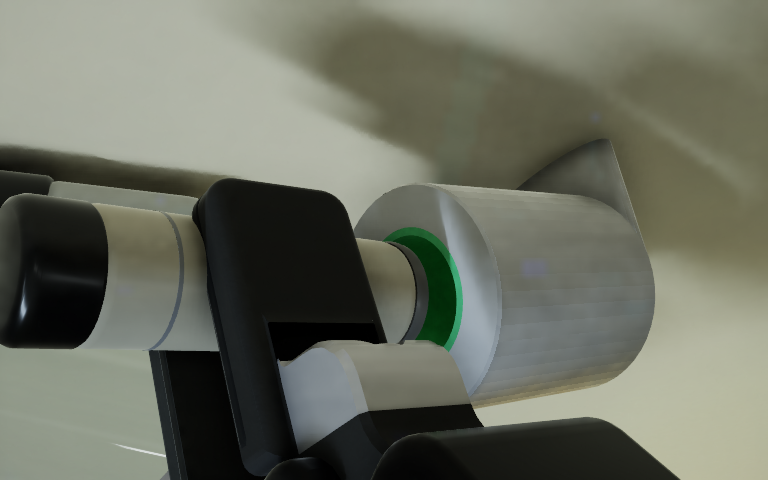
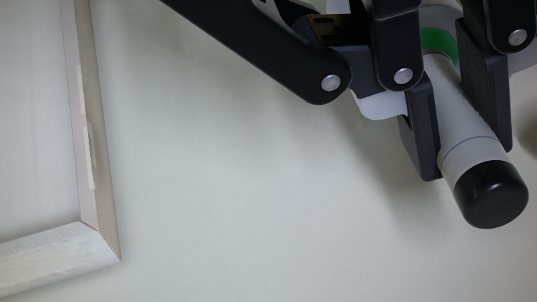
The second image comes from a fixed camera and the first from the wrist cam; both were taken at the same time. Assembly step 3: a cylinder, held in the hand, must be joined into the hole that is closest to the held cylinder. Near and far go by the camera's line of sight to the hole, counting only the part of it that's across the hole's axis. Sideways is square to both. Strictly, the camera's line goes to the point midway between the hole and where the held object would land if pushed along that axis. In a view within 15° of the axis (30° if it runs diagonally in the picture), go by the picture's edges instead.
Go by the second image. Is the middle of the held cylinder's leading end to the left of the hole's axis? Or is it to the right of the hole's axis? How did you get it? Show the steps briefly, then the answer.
Leading end at (422, 71), hole at (422, 61)
Gap along the axis ≈ 5.9 mm
Pushed straight in, it lands at (416, 61)
Its miss has a component of 4.8 px to the left
Scale that way ≈ 3.21 px/mm
Offset = 4.8 / 3.21 = 1.5 mm
So: Left
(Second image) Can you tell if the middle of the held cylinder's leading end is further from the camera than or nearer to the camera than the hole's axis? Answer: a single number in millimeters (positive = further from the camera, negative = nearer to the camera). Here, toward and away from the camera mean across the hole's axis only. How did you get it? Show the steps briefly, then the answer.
The second image: leading end at (422, 71), hole at (422, 61)
The first image: leading end at (391, 298), hole at (410, 299)
Let g be the gap along the axis, d the offset away from the second image's camera, and s the offset to the right in the second image
s ≈ -1.5 mm
In the second image it looks 2.7 mm out along the axis: 0.62 g + 0.79 d = 2.7
In the first image it looks -0.3 mm across the axis (down is positive): -0.7 d + 0.71 s = -0.3
Solving: g = 5.7 mm, d = -1.1 mm
So: -1.1
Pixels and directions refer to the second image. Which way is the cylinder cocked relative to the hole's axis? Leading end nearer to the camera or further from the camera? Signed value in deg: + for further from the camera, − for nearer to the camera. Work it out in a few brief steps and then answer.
If it were straight, the cylinder would be seen about 39° from end-on
It's seen about 43° from end-on
Its back end leans 43 - 39 = 4° further from the camera, so its leading end points nearer to the camera
So: -4
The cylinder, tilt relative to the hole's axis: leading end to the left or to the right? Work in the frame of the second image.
Right
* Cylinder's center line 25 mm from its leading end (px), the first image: (260, 288)
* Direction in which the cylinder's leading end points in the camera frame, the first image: [0.76, 0.10, 0.65]
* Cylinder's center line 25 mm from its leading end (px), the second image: (451, 122)
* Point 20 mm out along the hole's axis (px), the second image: (445, 95)
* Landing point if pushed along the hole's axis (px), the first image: (417, 297)
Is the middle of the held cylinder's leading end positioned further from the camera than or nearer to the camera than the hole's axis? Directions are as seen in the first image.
Nearer
